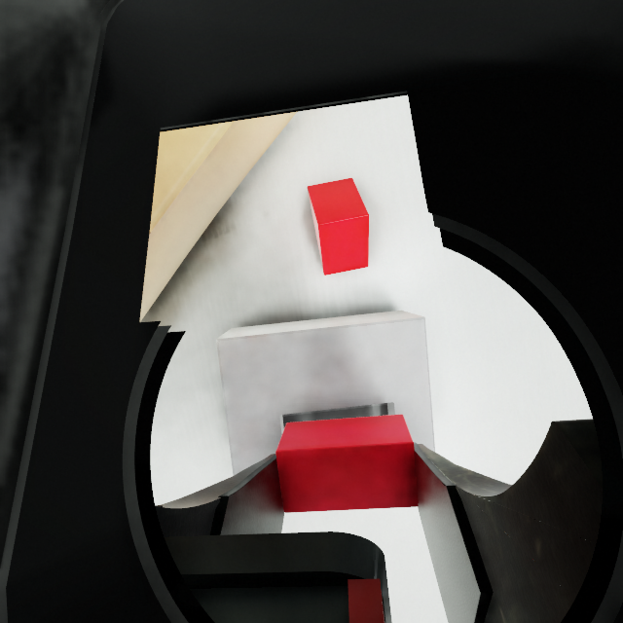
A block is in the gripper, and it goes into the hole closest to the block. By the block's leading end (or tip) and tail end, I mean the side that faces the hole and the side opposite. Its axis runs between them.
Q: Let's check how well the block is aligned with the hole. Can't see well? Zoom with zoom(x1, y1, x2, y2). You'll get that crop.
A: zoom(210, 310, 440, 540)
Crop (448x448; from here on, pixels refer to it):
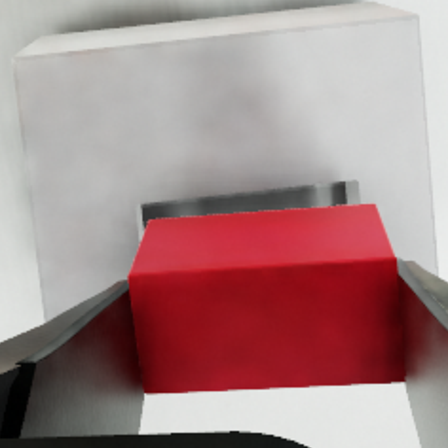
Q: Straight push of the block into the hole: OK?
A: Not yet. Swing the block's tail end 8 degrees right, pivoting on its leading end. Move the block 2 mm left and 1 mm away from the camera. Then push it straight in.
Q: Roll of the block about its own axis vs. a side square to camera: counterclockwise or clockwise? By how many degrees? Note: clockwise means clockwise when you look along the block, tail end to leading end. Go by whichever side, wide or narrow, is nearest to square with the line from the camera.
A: counterclockwise, 6 degrees
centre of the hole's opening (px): (253, 248)
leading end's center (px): (266, 263)
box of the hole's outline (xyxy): [135, 179, 368, 317]
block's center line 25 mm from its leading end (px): (266, 328)
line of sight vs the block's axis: 27 degrees
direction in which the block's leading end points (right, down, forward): [0.09, -0.13, 0.99]
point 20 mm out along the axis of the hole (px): (263, 288)
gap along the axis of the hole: 12 mm
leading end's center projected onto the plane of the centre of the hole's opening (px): (259, 241)
